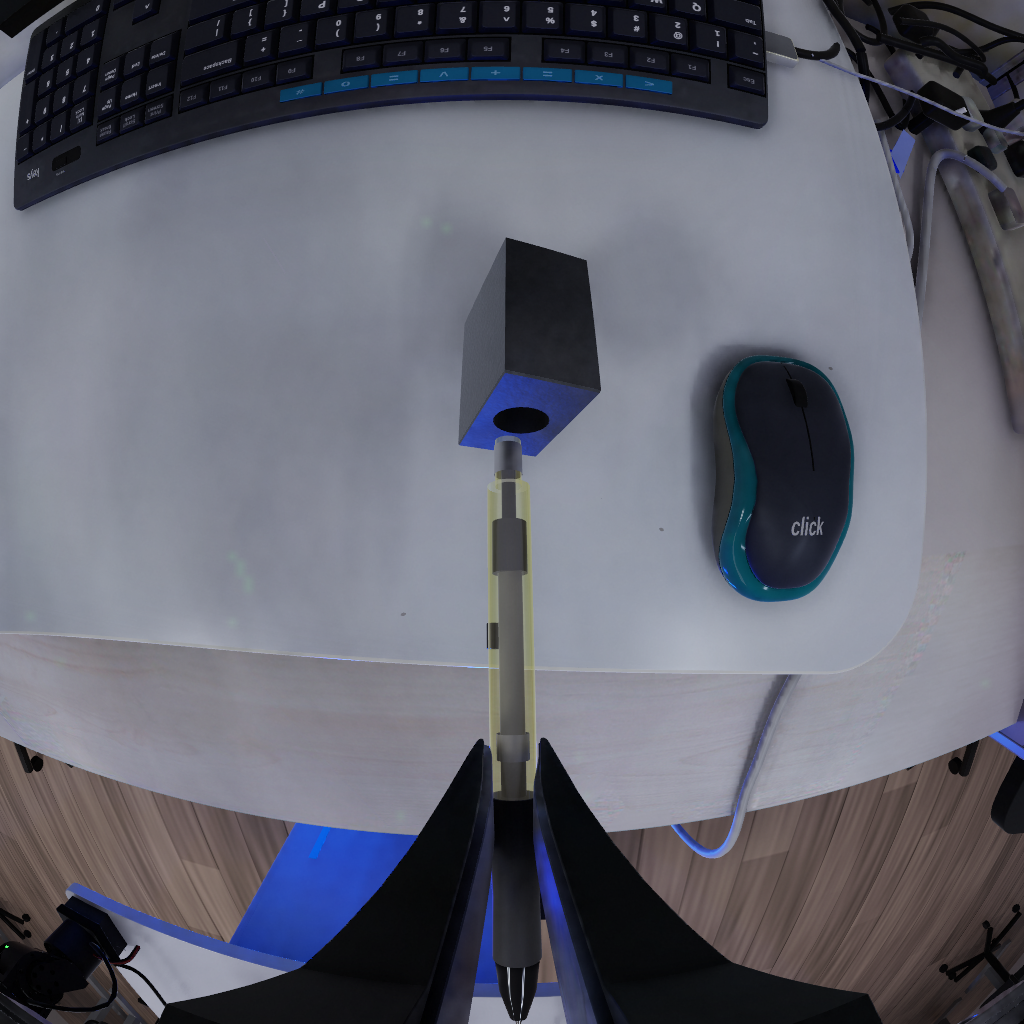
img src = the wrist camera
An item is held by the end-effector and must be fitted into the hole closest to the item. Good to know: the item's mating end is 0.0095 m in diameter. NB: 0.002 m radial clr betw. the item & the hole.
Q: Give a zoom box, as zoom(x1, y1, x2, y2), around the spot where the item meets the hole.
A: zoom(400, 360, 610, 570)
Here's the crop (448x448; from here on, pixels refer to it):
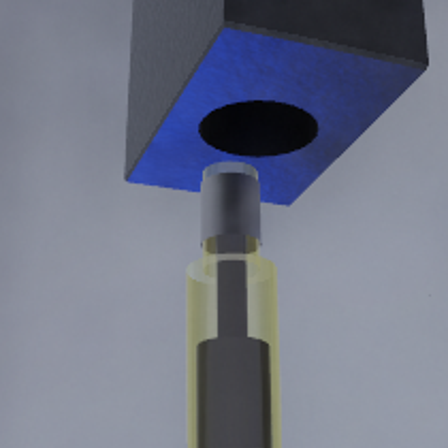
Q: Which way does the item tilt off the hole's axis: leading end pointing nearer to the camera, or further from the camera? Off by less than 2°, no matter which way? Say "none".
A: none
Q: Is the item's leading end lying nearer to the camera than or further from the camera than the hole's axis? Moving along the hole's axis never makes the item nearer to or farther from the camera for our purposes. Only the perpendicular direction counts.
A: Nearer
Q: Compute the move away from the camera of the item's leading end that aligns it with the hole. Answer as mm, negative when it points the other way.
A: 2.5
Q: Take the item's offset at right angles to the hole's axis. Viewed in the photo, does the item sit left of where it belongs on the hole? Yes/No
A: Yes
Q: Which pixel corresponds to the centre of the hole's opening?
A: [258, 130]
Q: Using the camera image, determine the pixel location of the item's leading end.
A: [229, 173]
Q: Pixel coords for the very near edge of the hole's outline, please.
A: [259, 100]
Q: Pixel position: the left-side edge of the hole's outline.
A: [198, 130]
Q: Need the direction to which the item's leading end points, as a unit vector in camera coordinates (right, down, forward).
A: [-0.02, -0.95, 0.31]
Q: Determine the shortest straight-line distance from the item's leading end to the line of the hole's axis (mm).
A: 4.0 mm
